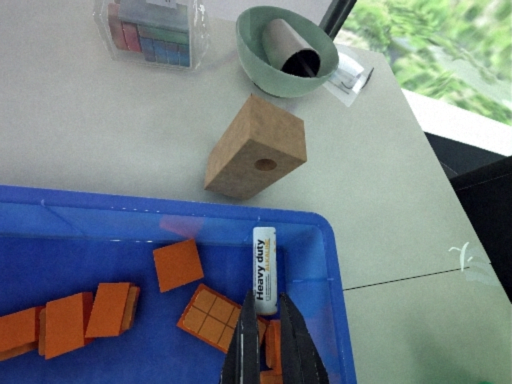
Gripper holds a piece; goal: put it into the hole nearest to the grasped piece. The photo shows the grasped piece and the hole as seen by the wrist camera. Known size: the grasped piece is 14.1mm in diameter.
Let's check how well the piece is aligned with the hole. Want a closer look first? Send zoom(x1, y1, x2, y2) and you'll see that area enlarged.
zoom(180, 90, 420, 330)
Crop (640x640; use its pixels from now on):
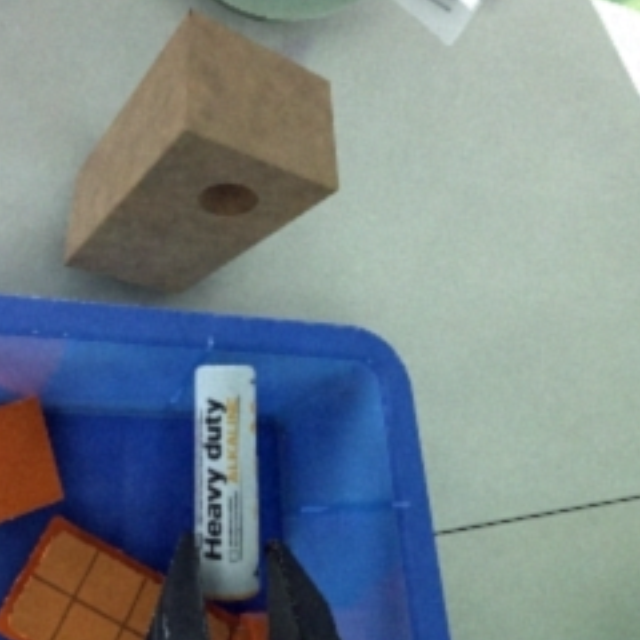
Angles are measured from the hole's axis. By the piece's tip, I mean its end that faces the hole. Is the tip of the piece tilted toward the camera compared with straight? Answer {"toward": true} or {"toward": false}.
{"toward": true}
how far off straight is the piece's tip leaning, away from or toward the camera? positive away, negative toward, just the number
-11°
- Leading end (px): (224, 367)
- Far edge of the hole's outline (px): (227, 215)
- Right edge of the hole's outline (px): (258, 200)
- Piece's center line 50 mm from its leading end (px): (227, 596)
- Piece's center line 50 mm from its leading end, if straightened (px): (221, 606)
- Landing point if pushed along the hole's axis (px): (227, 196)
